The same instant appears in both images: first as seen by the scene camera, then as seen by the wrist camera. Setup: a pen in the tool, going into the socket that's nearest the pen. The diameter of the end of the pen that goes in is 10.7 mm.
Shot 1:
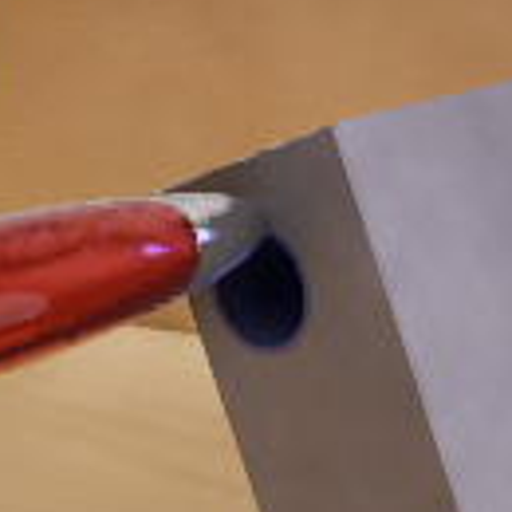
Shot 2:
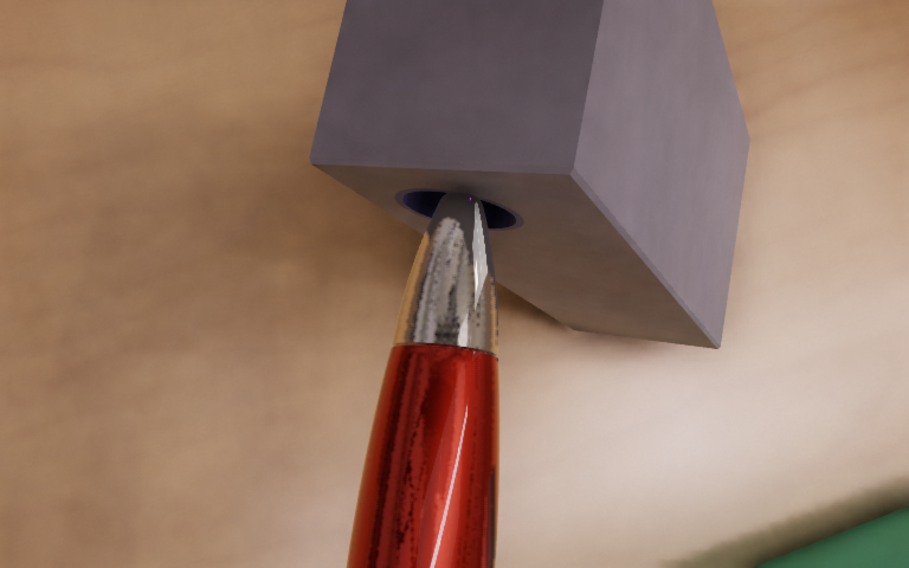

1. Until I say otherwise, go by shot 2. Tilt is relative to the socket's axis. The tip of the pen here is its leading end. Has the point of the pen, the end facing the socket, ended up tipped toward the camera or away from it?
Away from it
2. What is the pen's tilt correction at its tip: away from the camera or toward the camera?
The tip needs 2° toward the camera.
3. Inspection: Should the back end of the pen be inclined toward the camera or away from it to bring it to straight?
The back end should be inclined 2° away from the camera.
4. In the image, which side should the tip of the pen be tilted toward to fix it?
Right
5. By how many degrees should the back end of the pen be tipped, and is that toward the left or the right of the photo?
5°, toward the left.
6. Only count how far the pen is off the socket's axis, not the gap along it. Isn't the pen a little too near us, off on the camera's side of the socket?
Yes
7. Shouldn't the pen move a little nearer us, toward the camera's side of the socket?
No
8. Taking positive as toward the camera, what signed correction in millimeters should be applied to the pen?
-7 mm
